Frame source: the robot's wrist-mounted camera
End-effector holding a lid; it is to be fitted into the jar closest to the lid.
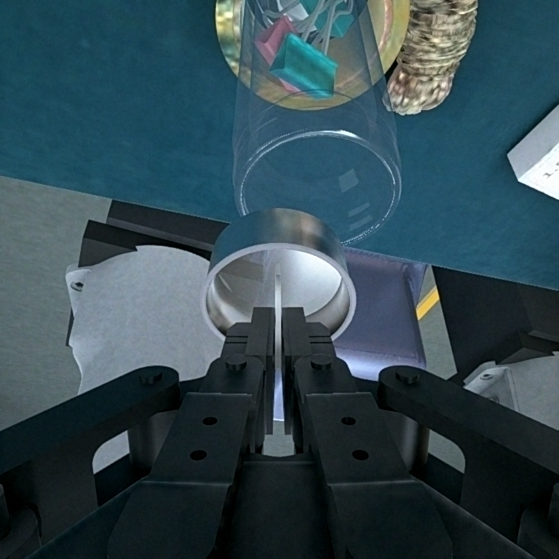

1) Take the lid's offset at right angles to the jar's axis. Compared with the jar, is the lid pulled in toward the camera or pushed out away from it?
Pushed out
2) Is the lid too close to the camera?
No.
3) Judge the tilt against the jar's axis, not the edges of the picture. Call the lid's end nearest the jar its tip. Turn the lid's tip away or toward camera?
toward
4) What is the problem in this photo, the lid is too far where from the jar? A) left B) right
A
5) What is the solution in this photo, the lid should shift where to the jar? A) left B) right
B
